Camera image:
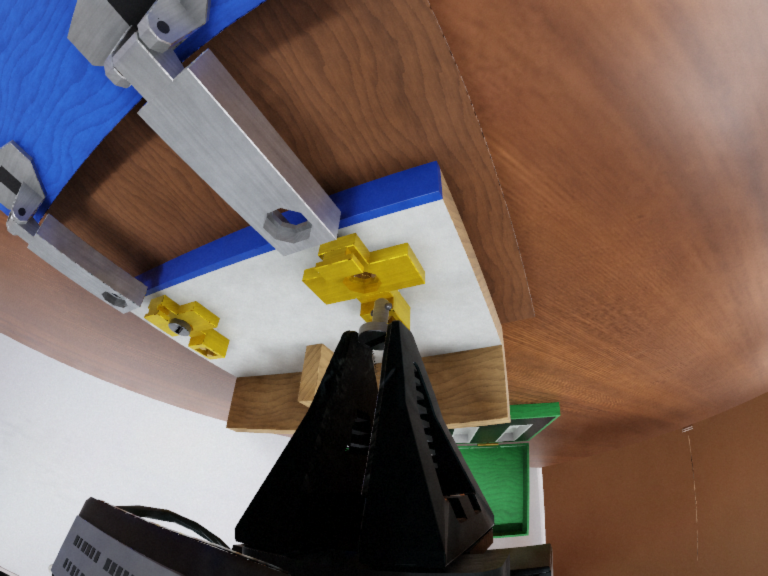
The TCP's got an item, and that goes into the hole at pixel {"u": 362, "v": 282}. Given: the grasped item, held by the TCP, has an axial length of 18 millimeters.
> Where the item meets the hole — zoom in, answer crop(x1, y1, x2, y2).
crop(310, 240, 470, 400)
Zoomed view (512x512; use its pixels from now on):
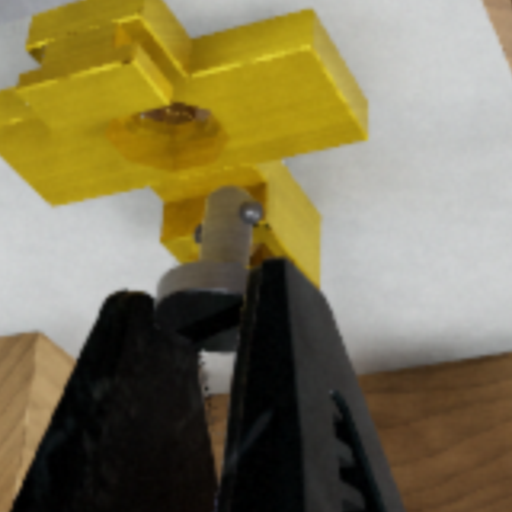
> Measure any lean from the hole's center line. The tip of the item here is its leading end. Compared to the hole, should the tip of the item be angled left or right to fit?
Left.
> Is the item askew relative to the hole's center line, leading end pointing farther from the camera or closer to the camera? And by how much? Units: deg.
3 deg farther
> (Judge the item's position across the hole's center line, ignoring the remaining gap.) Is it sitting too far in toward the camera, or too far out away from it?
Too far in toward the camera
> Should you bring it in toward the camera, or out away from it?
Out away from it
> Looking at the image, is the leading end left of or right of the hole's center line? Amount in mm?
9 mm right
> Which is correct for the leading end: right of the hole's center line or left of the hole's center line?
right
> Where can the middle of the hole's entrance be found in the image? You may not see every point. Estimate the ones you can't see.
(166, 136)
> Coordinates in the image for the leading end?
(231, 194)
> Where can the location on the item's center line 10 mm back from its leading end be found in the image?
(223, 262)
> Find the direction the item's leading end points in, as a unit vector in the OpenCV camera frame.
[0.09, -0.78, 0.62]
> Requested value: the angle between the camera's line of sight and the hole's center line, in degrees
55
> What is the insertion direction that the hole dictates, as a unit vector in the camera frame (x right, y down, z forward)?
[0.06, -0.82, 0.57]
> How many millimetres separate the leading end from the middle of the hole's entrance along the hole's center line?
10 mm
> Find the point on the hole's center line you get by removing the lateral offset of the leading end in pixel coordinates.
(159, 201)
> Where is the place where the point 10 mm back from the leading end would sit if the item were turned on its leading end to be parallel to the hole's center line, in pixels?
(226, 265)
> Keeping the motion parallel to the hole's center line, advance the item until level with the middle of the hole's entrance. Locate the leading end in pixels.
(236, 128)
